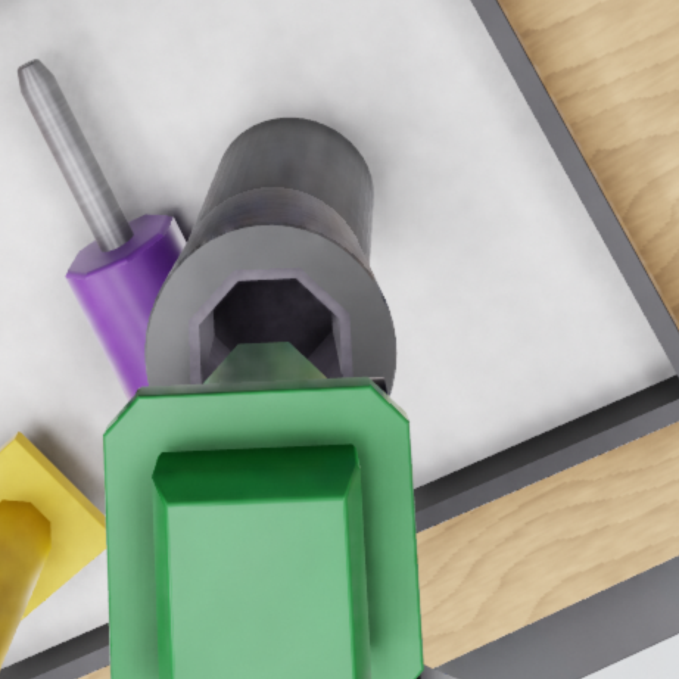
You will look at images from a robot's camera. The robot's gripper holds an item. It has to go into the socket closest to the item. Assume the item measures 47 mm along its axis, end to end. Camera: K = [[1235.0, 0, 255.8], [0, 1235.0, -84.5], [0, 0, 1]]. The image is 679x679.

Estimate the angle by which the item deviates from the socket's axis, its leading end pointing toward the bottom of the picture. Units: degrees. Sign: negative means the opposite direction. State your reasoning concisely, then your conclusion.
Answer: Leading end at [266, 405]
30 mm back along its center line: [262, 508]
If it were straight, that would be at [261, 501]
The difference has a component of 7.3 px toward the bottom of the picture
At about 12.83 px/mm, that's 7.3 / 12.83 = 0.6 mm
Its tail end leans asin(0.6 / 30) = 1° that way, so its leading end points toward the top of the picture
Answer: -1
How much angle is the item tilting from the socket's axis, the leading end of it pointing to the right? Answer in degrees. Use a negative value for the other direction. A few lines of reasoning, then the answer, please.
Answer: Leading end at [266, 405]
30 mm back along its center line: [262, 508]
If it were straight, that would be at [261, 501]
The difference has a component of 1.0 px to the right
At about 12.17 px/mm, that's 1.0 / 12.17 = 0.1 mm
Its tail end leans asin(0.1 / 30) = 0° that way
Answer: 0
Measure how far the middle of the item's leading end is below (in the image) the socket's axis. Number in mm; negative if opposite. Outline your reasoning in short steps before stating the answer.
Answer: Leading end at [266, 405], socket at [270, 352]
Gap along the axis ≈ 10.4 mm
Pushed straight in, it lands at [267, 381]
Its miss has a component of 29.2 px toward the bottom of the picture
Scale that way ≈ 9.05 px/mm
Offset = 29.2 / 9.05 = 3.2 mm
Answer: 3.2
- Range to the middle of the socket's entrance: 15.1 cm
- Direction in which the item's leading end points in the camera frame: [0.02, 0.11, 0.99]
